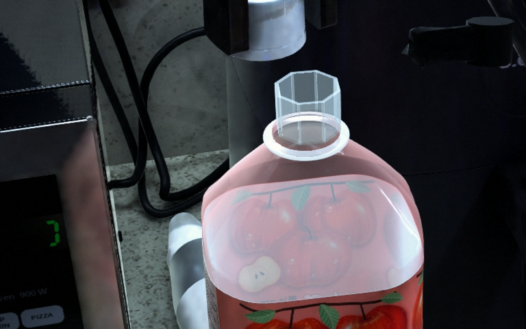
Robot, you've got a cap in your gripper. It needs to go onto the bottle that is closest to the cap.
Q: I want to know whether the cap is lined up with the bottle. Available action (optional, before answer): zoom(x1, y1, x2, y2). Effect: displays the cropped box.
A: zoom(90, 0, 360, 270)
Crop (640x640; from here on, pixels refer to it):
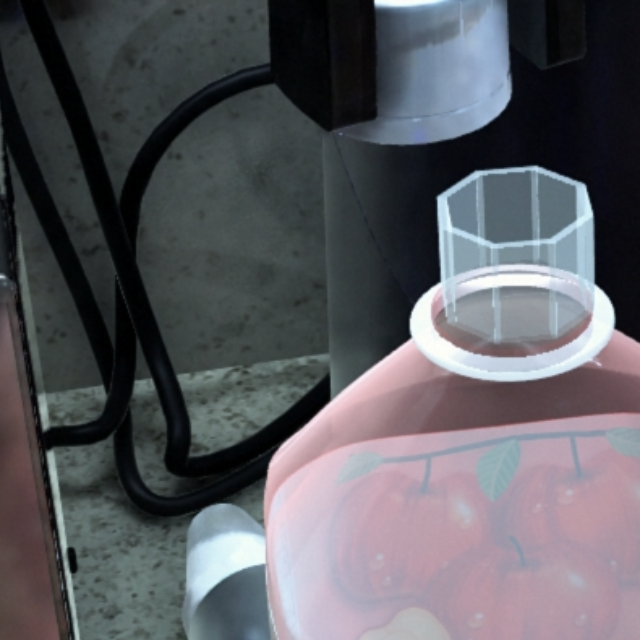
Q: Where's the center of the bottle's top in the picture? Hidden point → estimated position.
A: [515, 206]
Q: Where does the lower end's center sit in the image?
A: [410, 95]
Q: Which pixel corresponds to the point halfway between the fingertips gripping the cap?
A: [429, 72]
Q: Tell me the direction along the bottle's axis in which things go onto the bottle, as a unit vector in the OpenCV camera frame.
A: [0.05, 0.82, 0.57]
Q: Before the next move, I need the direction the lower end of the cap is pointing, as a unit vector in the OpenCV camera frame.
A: [0.04, 0.82, 0.57]
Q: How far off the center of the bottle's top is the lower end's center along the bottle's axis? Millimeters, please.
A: 20.4 mm
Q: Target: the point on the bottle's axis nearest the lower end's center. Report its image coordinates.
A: [512, 91]
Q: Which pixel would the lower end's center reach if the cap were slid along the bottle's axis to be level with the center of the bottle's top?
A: [416, 210]
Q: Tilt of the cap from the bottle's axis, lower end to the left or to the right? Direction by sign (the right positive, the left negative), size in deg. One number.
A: 0
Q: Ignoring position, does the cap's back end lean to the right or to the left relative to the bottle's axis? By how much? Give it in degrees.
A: 0 degrees
